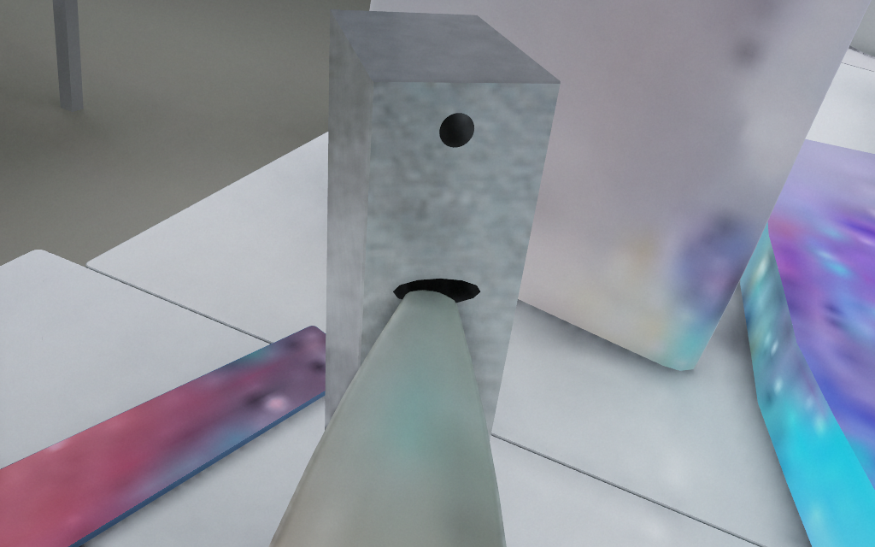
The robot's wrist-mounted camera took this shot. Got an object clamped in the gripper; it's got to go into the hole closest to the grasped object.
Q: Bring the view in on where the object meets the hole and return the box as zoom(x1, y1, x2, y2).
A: zoom(190, 57, 680, 547)
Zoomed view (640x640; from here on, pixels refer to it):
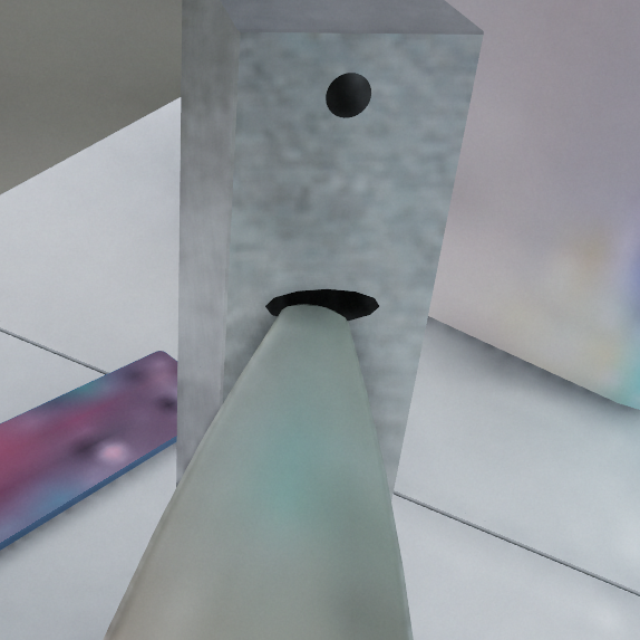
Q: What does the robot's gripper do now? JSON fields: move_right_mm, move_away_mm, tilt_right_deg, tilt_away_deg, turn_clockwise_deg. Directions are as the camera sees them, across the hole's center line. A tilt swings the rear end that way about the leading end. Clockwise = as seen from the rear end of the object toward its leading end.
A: {"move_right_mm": 0.9, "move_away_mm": 2.8, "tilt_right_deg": 17, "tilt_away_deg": 10, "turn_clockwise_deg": 0}
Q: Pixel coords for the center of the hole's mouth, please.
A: (323, 306)
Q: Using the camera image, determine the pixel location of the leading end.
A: (316, 310)
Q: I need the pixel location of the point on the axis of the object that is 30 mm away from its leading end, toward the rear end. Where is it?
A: (283, 524)
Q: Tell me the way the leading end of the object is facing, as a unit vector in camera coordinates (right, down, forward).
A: [0.08, -0.51, 0.85]
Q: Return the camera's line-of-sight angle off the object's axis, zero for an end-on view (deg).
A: 33°
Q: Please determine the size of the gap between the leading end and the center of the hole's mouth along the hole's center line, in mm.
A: 4 mm
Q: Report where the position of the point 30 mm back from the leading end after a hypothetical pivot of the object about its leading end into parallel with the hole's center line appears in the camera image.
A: (416, 531)
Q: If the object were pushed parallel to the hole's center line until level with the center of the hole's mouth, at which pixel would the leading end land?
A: (307, 291)
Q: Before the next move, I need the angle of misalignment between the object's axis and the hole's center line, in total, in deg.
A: 20°
